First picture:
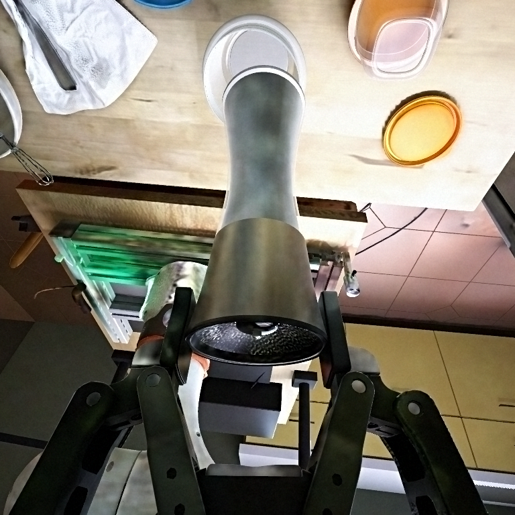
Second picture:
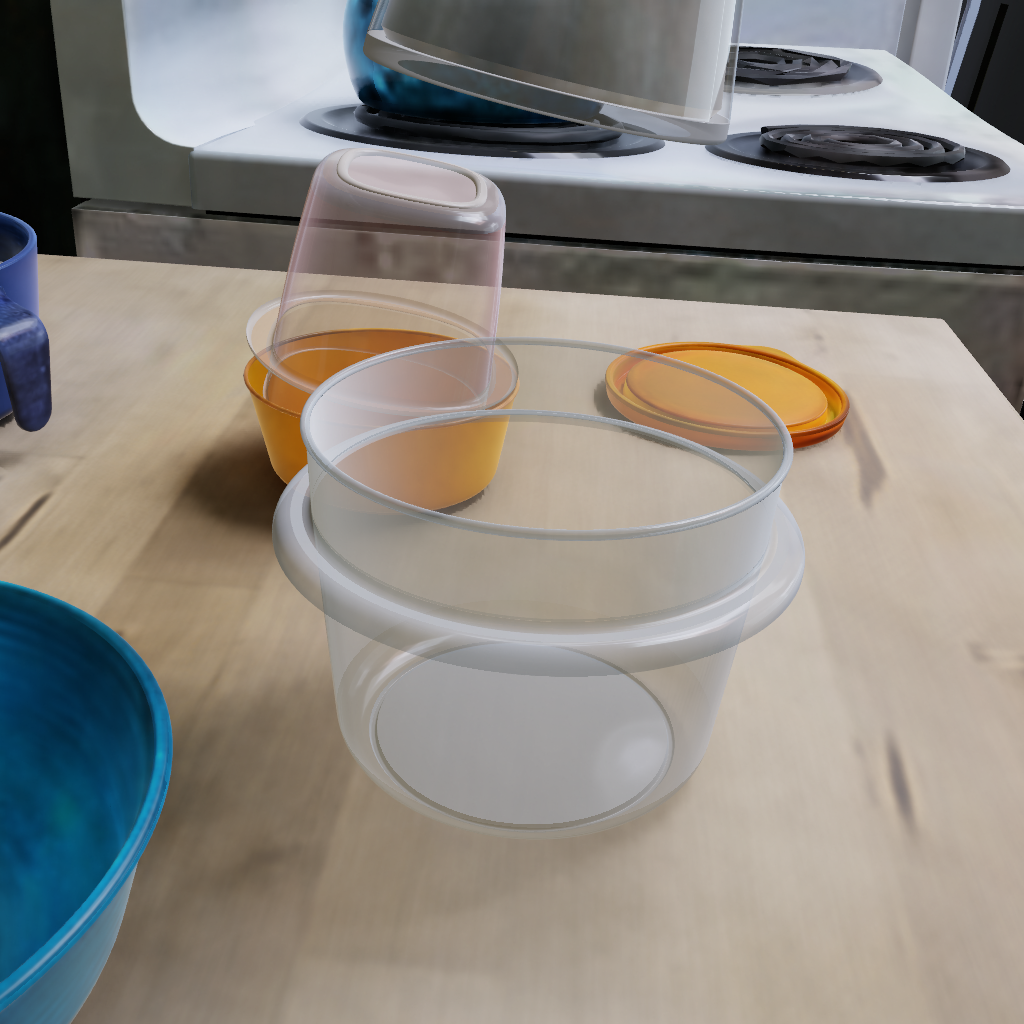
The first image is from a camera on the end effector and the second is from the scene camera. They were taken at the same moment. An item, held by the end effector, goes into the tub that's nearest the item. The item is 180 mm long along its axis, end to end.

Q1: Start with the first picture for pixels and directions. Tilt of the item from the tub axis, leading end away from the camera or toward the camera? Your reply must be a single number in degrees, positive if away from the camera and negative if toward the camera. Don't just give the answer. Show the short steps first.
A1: If it were straight, the item would be seen about 22° from end-on
It's seen about 31° from end-on
Its back end leans 31 - 22 = 9° away from the camera, so its leading end points toward the camera
Answer: -9

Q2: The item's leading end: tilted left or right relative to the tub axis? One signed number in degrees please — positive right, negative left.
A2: -6

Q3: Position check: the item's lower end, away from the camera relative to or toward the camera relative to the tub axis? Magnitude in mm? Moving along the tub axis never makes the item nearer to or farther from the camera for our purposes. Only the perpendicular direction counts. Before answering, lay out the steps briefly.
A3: The first picture: leading end at [263, 108], tub at [251, 88]
The second picture: leading end at [545, 97], tub at [546, 418]
Let g be the gap along the axis, d the offset away from the first picture's camera, and s the offset to the right in the first picture
s ≈ 13.6 mm
In the first picture it looks 9.6 mm out along the axis: 0.34 g + 0.94 d - 0.06 s = 9.6
In the second picture it looks 53.7 mm out along the axis: 0.92 g - 0.09 d + 0.38 s = 53.7
Solving: g = 52.0 mm, d = -7.7 mm
Answer: Toward, 7.7 mm

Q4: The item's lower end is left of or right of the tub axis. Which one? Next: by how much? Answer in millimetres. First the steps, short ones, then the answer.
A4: Leading end at [263, 108], tub at [251, 88]
Gap along the axis ≈ 51.9 mm
Pushed straight in, it lands at [268, 83]
Its miss has a component of 15.8 px right
Scale that way ≈ 1.17 px/mm
Offset = 15.8 / 1.17 = 13.5 mm
Answer: Right, 13.5 mm
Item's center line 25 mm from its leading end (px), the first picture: [262, 128]
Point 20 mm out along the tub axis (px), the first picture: [248, 96]
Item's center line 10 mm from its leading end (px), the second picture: [559, 35]
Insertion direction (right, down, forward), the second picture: [-0.05, 0.88, 0.46]
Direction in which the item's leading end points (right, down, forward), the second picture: [-0.22, 0.89, 0.39]
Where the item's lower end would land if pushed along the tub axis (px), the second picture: [527, 385]

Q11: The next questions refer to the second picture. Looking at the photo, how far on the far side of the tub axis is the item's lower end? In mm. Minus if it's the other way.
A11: +15.1

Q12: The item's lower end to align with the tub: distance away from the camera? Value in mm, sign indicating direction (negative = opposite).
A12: -15.1
